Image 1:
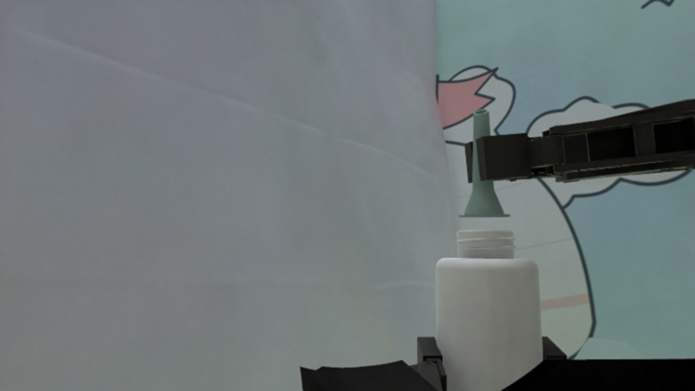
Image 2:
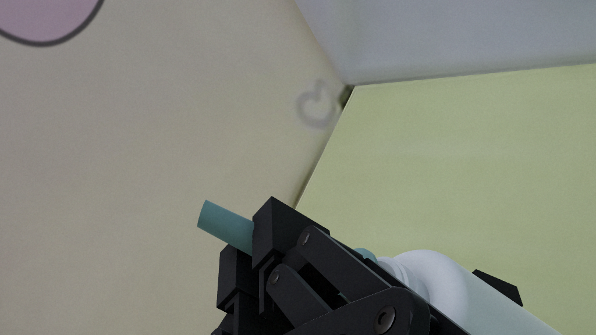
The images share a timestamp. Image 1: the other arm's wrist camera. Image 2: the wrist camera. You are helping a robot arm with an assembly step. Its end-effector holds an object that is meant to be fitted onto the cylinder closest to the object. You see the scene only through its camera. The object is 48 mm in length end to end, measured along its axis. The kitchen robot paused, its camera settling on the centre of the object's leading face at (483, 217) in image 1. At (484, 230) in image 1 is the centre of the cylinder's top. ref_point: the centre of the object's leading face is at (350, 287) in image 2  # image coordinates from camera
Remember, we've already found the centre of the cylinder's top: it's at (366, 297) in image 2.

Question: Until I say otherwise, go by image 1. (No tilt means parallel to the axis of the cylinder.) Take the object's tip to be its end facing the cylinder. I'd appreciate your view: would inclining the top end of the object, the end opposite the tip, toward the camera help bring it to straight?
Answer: No
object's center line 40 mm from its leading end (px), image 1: (481, 126)
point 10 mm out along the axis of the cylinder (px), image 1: (483, 207)
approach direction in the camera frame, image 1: [0.00, 0.99, -0.13]
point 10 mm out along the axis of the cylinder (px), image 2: (340, 281)
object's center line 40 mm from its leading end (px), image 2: (224, 224)
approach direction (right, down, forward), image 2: [0.72, 0.50, 0.49]
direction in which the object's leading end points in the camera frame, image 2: [0.78, 0.45, 0.43]
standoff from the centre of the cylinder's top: 5.9 mm
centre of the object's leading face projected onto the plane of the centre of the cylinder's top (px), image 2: (365, 296)
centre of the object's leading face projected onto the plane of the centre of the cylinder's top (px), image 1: (484, 230)

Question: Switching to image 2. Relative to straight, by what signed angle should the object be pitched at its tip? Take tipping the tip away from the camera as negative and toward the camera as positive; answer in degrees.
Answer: -4°

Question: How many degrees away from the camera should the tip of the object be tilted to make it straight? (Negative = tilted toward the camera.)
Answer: 4°

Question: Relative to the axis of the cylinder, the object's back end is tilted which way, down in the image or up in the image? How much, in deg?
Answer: down, 4 degrees
